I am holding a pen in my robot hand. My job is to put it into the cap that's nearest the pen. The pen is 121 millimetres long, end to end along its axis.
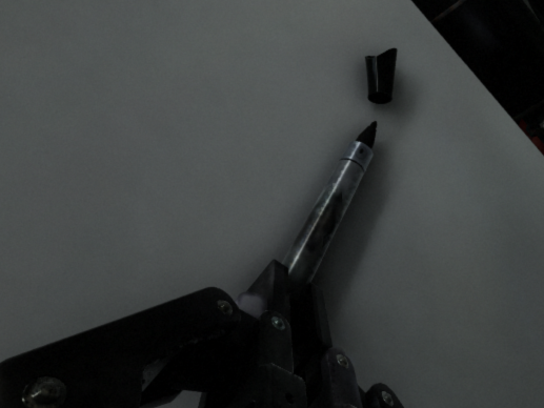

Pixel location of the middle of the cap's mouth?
[380, 98]

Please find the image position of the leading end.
[375, 121]

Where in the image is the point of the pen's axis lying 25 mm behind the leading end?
[359, 152]

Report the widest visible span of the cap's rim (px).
21

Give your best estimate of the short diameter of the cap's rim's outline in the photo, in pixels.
11

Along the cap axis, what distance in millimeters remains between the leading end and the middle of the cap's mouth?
16.6 mm

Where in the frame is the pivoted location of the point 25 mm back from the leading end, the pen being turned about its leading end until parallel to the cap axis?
[373, 159]

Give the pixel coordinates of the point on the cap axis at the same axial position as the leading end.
[378, 121]

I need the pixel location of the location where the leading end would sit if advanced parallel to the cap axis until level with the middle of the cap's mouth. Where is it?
[377, 97]

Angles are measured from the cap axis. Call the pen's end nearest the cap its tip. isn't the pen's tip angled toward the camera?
no

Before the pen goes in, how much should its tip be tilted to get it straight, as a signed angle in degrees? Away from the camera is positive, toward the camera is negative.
-14°

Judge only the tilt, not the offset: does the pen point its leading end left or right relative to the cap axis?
Right

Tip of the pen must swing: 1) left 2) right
1
